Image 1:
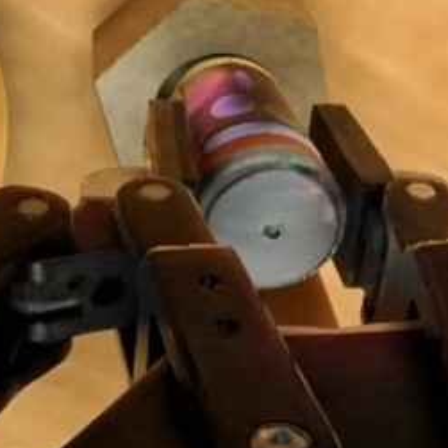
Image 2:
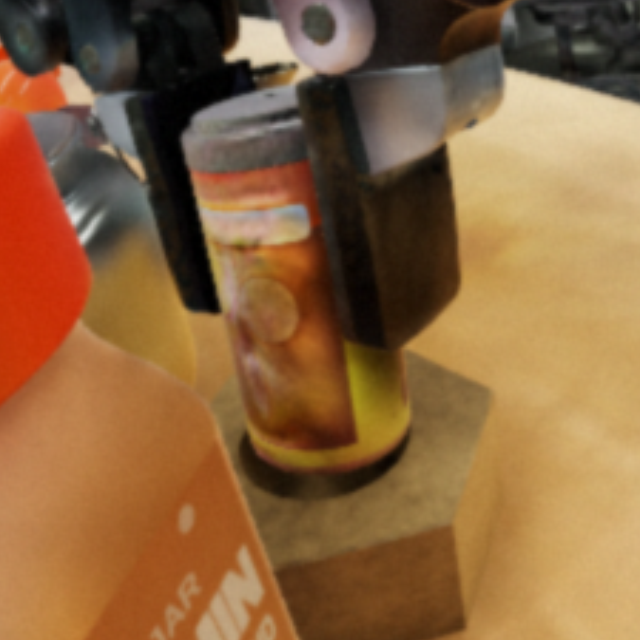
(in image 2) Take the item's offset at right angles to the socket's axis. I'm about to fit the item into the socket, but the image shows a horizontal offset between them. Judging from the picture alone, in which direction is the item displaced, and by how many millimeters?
Right, 2 mm.

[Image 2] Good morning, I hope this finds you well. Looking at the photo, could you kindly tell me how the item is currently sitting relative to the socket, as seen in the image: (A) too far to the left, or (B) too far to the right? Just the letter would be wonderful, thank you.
B

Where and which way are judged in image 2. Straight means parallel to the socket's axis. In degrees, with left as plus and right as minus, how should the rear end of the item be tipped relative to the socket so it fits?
+3.2°

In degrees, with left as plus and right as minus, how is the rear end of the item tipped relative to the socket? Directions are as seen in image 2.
-3.2°

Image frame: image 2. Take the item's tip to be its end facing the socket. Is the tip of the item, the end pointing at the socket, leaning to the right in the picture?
No

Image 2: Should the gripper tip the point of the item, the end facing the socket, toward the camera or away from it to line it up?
Away from it

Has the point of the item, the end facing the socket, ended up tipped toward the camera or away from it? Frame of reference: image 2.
Toward the camera
